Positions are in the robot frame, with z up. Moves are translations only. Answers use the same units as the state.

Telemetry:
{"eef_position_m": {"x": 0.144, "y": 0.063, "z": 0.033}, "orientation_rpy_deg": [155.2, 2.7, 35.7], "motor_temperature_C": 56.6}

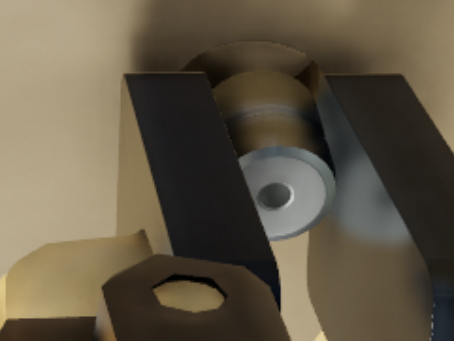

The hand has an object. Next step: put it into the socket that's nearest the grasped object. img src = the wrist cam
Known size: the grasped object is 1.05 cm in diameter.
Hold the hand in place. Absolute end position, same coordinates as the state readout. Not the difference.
{"x": 0.144, "y": 0.063, "z": 0.033}
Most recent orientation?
[155.2, 2.7, 35.7]
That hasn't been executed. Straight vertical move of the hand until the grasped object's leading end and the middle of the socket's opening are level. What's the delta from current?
{"x": 0.000, "y": 0.000, "z": -0.003}
